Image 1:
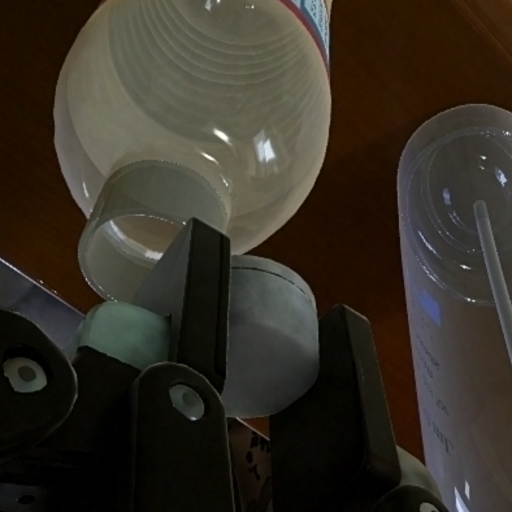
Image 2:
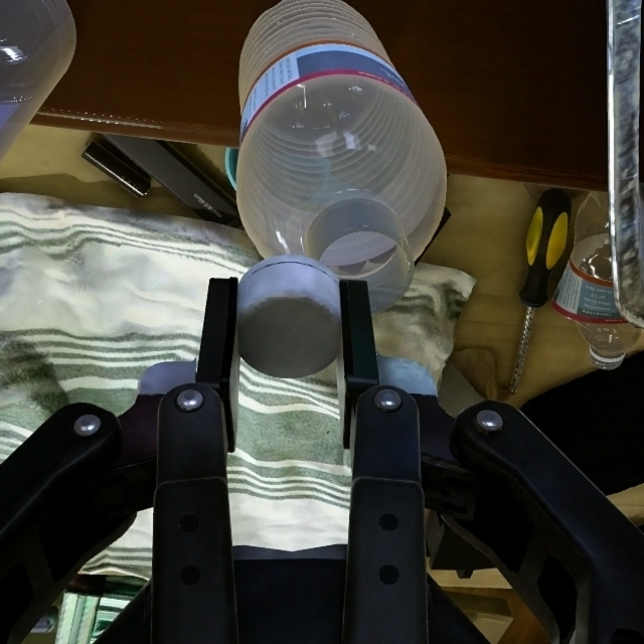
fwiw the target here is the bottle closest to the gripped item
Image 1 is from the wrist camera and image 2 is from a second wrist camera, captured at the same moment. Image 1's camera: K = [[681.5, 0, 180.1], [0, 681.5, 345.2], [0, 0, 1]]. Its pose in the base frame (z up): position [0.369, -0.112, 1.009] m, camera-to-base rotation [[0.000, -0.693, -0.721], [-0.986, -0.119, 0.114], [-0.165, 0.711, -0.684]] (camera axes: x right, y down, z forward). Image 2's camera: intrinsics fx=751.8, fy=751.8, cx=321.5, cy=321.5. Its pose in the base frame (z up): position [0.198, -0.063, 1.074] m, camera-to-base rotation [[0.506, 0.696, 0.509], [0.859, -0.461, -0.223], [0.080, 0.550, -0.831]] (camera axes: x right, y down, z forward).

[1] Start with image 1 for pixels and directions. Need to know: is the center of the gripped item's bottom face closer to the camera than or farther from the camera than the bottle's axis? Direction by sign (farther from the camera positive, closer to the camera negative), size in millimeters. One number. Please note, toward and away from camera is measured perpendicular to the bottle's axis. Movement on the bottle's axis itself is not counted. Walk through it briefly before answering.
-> Image 1: leading end at x=241, y=310, bottle at x=146, y=267
Image 2: leading end at x=289, y=300, bottle at x=362, y=273
Let g be the gap along the axis, d the offset away from image 1's camera, and s the offset to the right in image 1
s ≈ 18.7 mm
In image 1 it looks 2.2 mm out along the axis: 0.66 g + 0.75 d - 0.08 s = 2.2
In image 2 it looks 1.9 mm out along the axis: 0.51 g - 0.85 d + 0.12 s = 1.9
Solving: g = 3.1 mm, d = 2.2 mm
So: 2.2
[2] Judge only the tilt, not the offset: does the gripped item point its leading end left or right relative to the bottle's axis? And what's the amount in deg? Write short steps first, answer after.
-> Leading end at x=241, y=310
10 mm back along its center line: x=240, y=350
If it were straight, that would be at x=235, y=350
The difference has a component of 4.1 px right
At about 5.84 px/mm, that's 4.1 / 5.84 = 0.7 mm
Its tail end leans asin(0.7 / 10) = 4° that way, so its leading end points left
So: left, 4°
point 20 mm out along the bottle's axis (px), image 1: x=122, y=345
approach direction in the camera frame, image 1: [0.16, -0.71, 0.68]
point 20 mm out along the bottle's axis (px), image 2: x=373, y=317
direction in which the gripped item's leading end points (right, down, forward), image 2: [-0.02, -0.58, 0.81]
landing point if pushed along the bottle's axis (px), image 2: x=289, y=293
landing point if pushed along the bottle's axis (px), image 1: x=243, y=299
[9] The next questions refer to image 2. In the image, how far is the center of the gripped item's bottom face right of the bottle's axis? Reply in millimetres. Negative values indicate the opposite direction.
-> -18.7
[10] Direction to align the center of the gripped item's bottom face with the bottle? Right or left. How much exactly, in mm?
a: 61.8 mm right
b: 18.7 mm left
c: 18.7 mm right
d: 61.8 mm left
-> c
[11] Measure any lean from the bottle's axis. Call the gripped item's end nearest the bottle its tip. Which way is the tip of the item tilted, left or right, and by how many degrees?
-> Right, 4 degrees
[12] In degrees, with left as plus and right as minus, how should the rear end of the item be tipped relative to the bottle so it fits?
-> -4°
